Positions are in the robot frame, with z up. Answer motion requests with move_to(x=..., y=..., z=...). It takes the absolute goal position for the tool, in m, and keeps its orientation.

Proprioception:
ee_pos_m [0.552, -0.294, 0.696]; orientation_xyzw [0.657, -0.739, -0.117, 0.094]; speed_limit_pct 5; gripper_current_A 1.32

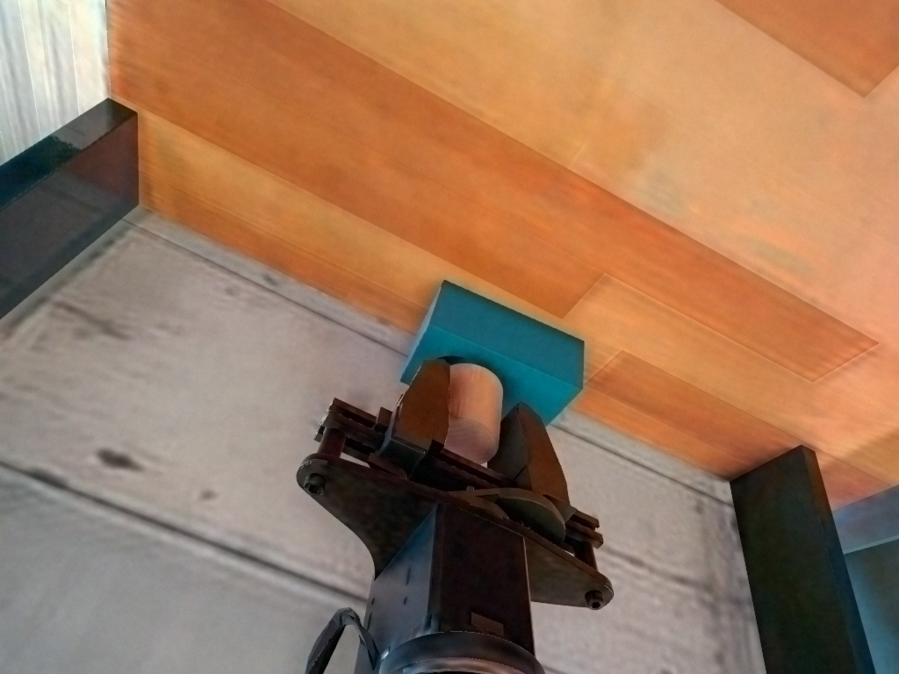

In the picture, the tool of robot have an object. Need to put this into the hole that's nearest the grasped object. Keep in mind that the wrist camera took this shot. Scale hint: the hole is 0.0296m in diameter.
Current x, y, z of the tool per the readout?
[0.552, -0.294, 0.696]
